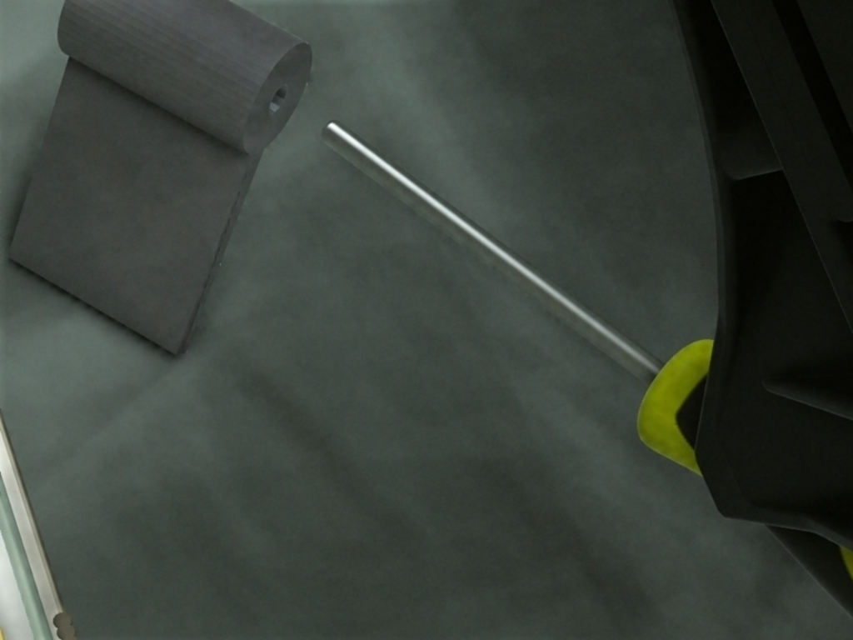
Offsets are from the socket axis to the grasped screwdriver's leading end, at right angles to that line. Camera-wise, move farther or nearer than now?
Nearer
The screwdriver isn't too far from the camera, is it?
Yes, it is.
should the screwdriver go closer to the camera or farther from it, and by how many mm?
closer to the camera, 11 mm
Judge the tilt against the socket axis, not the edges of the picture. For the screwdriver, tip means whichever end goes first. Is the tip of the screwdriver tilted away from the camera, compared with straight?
Yes
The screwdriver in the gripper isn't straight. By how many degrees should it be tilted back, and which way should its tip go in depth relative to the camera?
10°, tip toward the camera
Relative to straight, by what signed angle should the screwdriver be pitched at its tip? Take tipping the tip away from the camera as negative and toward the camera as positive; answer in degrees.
+10°
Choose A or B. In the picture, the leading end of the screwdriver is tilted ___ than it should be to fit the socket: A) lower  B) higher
B
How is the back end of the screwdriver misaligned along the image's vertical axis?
Tilted down
